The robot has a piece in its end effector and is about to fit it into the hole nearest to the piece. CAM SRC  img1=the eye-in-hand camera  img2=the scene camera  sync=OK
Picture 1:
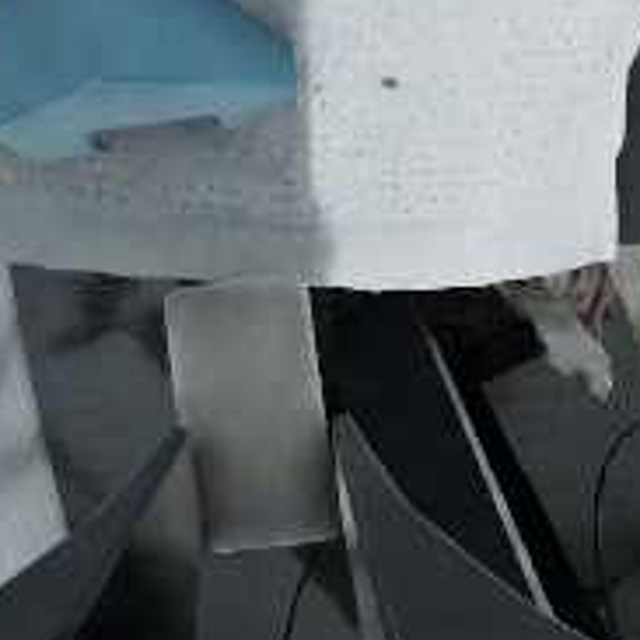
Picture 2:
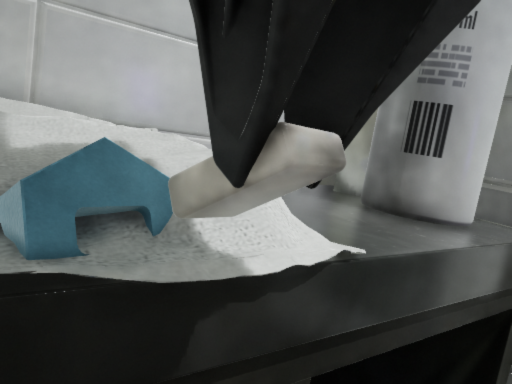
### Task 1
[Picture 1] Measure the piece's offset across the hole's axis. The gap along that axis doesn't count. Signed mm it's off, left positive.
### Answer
-12.7 mm
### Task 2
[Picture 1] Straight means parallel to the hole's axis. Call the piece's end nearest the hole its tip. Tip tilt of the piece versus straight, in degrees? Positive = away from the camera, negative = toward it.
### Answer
+3°
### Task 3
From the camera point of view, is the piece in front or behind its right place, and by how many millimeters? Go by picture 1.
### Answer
In front, 5.2 mm
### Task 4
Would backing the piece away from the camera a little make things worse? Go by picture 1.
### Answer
No
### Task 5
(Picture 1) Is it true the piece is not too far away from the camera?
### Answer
Yes
